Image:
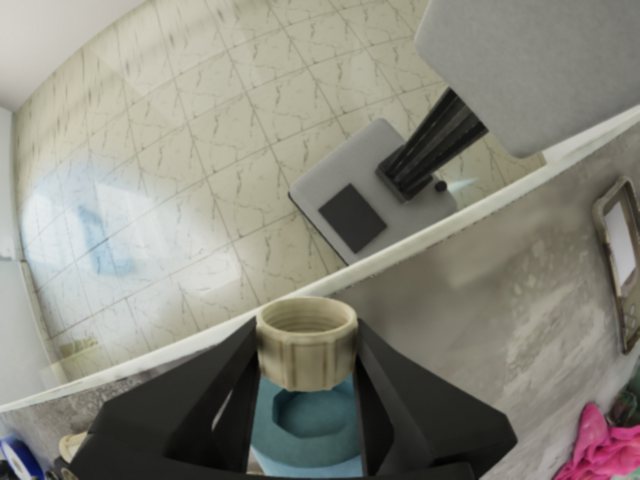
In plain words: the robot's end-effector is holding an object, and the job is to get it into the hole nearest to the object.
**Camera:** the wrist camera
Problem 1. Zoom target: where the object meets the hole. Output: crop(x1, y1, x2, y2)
crop(200, 220, 460, 480)
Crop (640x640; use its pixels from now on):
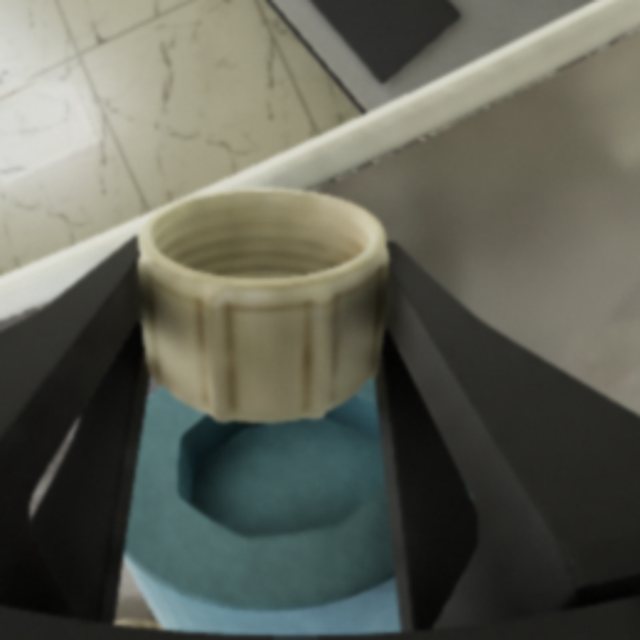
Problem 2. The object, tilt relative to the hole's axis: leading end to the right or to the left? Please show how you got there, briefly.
Leading end at (264, 362)
20 mm back along its center line: (262, 257)
If it were straight, that would be at (243, 264)
The difference has a component of 20.3 px to the right
At about 6.46 px/mm, that's 20.3 / 6.46 = 3.1 mm
Its tail end leans asin(3.1 / 20) = 9° that way, so its leading end points to the left
Answer: left
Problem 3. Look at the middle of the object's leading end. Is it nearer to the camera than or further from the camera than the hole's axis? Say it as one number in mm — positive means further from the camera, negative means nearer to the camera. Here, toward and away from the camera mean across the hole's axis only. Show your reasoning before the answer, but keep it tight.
Leading end at (264, 362), hole at (282, 452)
Gap along the axis ≈ 26.4 mm
Pushed straight in, it lands at (287, 465)
Its miss has a component of 13.7 px nearer to the camera
Scale that way ≈ 3.67 px/mm
Offset = 13.7 / 3.67 = 3.7 mm
Answer: -3.7
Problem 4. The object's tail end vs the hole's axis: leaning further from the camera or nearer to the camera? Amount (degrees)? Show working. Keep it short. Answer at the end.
Leading end at (264, 362)
20 mm back along its center line: (262, 257)
If it were straight, that would be at (243, 264)
The difference has a component of 5.1 px further from the camera
At about 3.27 px/mm, that's 5.1 / 3.27 = 1.6 mm
Its tail end leans asin(1.6 / 20) = 5° that way, so its leading end points nearer to the camera
Answer: 5 degrees further
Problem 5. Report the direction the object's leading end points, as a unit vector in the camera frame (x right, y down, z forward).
[0.00, 0.99, 0.15]
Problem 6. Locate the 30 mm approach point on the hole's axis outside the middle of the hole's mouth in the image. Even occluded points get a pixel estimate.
(256, 334)
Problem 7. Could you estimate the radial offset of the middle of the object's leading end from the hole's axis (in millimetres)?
3.7
